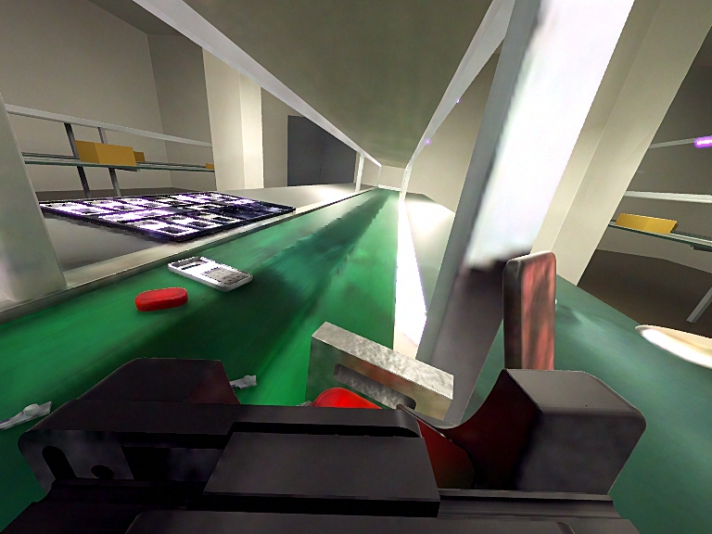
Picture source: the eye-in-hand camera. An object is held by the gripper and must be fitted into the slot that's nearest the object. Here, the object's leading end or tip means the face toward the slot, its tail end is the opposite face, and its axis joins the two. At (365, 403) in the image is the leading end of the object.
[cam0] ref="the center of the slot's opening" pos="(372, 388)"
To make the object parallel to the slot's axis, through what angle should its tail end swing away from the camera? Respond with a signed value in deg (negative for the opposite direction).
-12
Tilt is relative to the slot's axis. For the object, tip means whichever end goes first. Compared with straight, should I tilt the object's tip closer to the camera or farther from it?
Farther from the camera.
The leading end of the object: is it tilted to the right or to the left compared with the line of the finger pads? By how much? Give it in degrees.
Unclear from this view: probably between 13° right and 66° right. I'd look again from closer, or from another side.
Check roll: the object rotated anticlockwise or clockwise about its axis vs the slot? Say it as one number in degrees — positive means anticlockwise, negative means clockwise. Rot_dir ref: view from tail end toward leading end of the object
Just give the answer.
0
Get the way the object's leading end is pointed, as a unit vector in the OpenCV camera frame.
[0.45, -0.47, 0.76]
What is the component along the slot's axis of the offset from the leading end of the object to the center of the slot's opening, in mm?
12.5
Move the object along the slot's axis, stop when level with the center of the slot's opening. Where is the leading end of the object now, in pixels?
(372, 388)
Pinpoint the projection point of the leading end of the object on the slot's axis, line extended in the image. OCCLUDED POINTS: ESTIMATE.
(365, 403)
